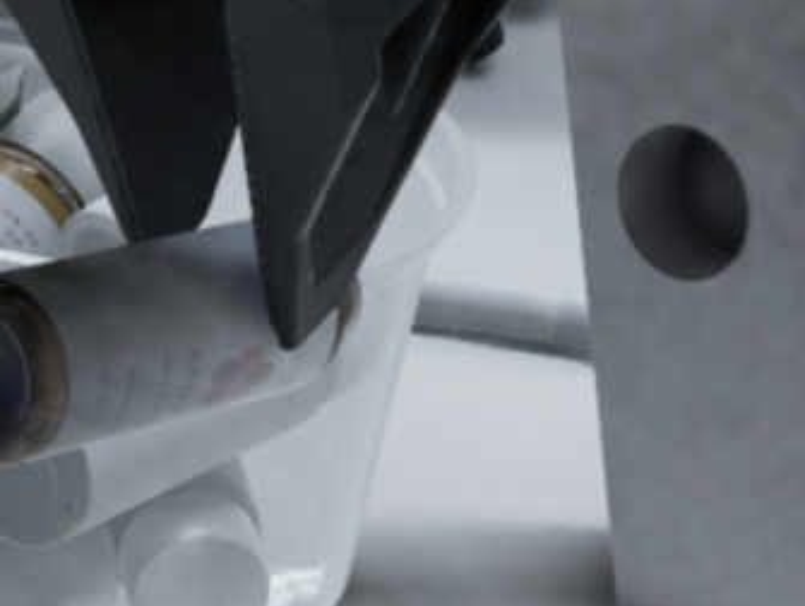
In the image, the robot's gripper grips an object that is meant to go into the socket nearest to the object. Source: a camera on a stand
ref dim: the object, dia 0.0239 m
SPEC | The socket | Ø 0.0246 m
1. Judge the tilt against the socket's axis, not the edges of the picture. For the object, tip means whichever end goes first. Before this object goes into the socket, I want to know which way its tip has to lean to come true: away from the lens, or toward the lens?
Toward the lens
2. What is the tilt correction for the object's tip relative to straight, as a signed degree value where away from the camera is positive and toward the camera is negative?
-4°
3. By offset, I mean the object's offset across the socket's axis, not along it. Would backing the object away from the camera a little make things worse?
No
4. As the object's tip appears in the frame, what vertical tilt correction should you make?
Tip tilted up
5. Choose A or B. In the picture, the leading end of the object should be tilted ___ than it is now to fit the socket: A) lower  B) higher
B
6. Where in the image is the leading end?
[315, 294]
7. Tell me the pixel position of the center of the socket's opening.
[682, 203]
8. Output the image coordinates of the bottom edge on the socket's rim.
[708, 279]
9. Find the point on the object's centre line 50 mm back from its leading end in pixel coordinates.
[79, 350]
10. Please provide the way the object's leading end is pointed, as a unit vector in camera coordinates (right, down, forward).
[0.54, -0.18, 0.82]
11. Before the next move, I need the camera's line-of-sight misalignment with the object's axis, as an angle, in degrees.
38 degrees
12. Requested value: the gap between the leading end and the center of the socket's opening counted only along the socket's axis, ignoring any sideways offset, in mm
90 mm
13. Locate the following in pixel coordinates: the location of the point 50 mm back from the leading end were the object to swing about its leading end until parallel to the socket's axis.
[65, 379]
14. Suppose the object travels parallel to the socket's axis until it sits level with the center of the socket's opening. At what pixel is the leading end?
[688, 165]
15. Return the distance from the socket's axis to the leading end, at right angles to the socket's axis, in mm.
6 mm
